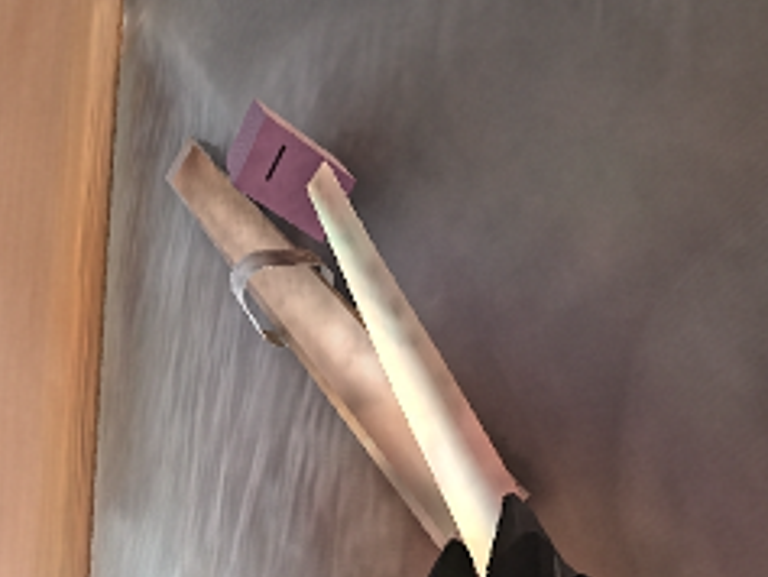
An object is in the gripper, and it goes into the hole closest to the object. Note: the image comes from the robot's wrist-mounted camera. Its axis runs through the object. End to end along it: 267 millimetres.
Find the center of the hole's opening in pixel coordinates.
(275, 163)
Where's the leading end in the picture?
(316, 174)
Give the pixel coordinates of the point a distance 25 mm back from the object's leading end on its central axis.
(336, 214)
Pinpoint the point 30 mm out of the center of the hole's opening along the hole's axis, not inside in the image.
(285, 180)
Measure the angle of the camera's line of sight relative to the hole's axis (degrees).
11.5°
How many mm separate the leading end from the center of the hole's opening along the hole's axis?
Can't tell exactly when looking along the axis: probably 10 to 40 mm. A side view would settle it.
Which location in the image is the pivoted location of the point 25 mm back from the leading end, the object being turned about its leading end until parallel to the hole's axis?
(328, 189)
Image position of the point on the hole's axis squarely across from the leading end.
(283, 176)
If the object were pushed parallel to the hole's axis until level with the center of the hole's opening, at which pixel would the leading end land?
(306, 161)
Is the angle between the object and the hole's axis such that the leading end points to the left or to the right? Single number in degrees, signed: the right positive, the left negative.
-4.8
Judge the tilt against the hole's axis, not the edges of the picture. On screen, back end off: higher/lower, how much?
Lower, 19.0°
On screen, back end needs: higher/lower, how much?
Higher, 19.0°
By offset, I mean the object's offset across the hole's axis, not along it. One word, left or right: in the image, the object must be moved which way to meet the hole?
left
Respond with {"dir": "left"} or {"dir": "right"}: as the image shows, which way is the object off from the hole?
{"dir": "right"}
